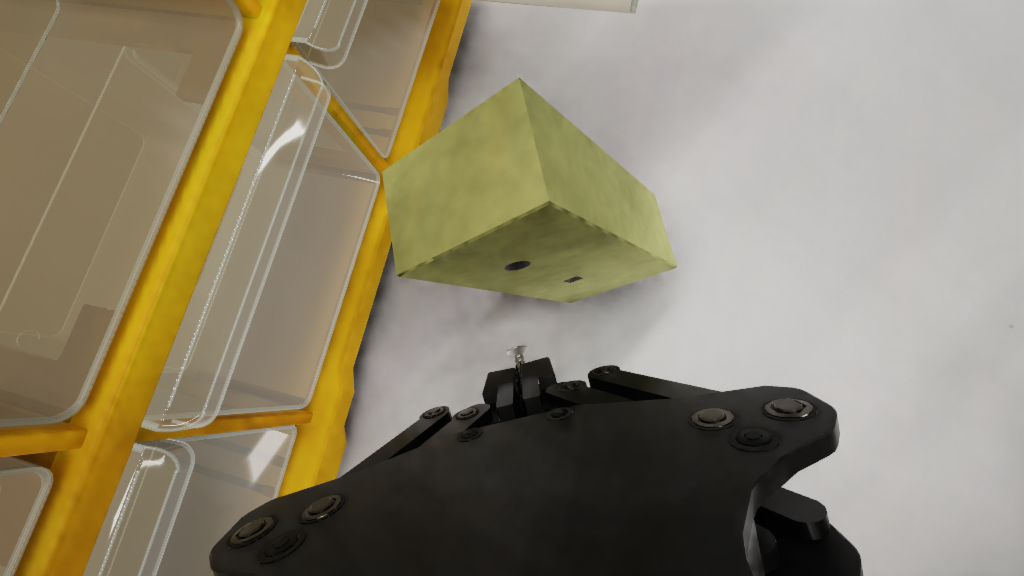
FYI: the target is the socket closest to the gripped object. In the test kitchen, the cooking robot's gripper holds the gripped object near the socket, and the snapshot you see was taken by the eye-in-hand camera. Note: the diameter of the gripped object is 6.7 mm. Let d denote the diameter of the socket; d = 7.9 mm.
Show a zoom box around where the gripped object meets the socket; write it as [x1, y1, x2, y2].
[410, 210, 590, 390]
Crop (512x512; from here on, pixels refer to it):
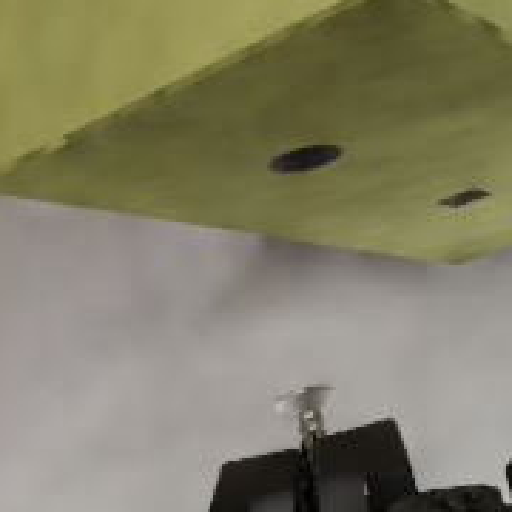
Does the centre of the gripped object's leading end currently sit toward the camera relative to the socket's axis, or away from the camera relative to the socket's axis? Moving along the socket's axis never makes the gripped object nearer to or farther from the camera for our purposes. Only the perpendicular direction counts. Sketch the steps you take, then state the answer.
Leading end at (304, 393), socket at (306, 159)
Gap along the axis ≈ 25.3 mm
Pushed straight in, it lands at (260, 175)
Its miss has a component of 6.9 px away from the camera
Scale that way ≈ 2.62 px/mm
Offset = 6.9 / 2.62 = 2.6 mm
Answer: away
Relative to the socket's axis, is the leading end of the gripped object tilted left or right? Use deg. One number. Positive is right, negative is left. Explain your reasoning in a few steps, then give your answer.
Leading end at (304, 393)
10 mm back along its center line: (325, 484)
If it were straight, that would be at (323, 485)
The difference has a component of 2.1 px right
At about 9.39 px/mm, that's 2.1 / 9.39 = 0.2 mm
Its back end leans asin(0.2 / 10) = 1° that way, so its leading end points left
Answer: -1
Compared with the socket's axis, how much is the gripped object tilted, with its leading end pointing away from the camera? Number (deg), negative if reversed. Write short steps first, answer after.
If it were straight, the gripped object would be seen about 83° from end-on
It's seen about 77° from end-on
Its back end leans 83 - 77 = 6° toward the camera, so its leading end points away from the camera
Answer: 6
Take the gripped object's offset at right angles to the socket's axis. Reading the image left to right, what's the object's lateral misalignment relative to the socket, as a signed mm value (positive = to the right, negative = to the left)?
-5.5 mm
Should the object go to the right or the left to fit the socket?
It should go to the right.
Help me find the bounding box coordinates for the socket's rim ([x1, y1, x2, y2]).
[271, 146, 340, 171]
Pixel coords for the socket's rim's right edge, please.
(340, 151)
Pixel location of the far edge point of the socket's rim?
(307, 169)
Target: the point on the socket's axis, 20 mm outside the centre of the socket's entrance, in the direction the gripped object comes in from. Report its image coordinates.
(343, 332)
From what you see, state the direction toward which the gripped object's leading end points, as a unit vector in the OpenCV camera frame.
[-0.21, -0.91, 0.35]
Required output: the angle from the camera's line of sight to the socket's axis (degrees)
73°
